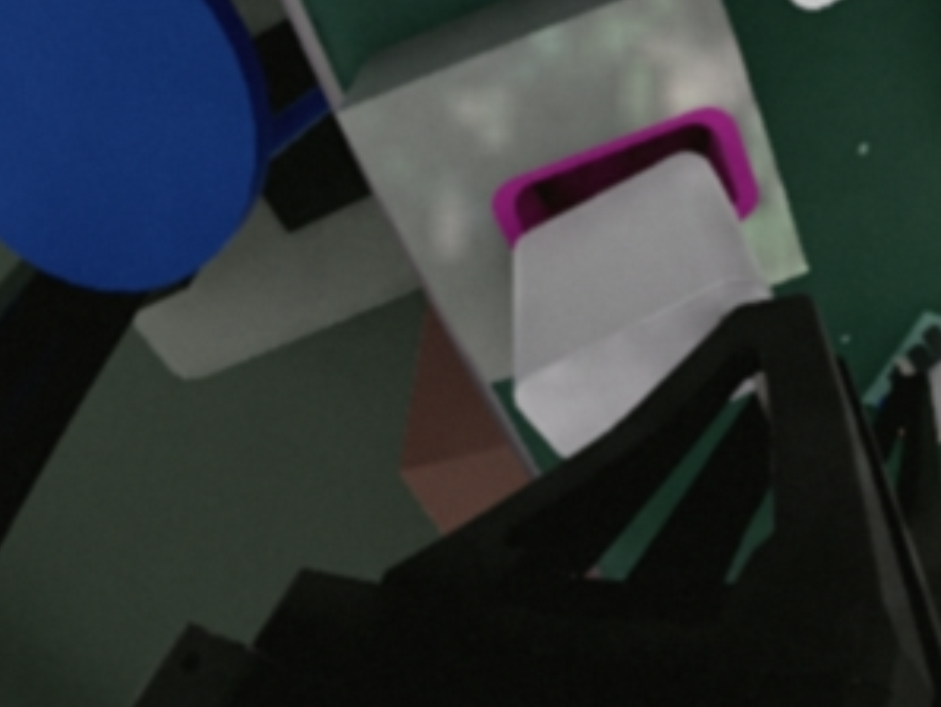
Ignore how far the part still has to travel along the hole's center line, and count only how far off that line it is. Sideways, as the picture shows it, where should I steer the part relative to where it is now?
Further right

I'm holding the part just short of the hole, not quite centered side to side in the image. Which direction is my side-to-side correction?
Rightward.

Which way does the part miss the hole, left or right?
left

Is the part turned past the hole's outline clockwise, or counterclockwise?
counterclockwise

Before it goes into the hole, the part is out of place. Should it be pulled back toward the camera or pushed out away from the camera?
Pulled back

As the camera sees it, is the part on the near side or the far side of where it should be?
the far side
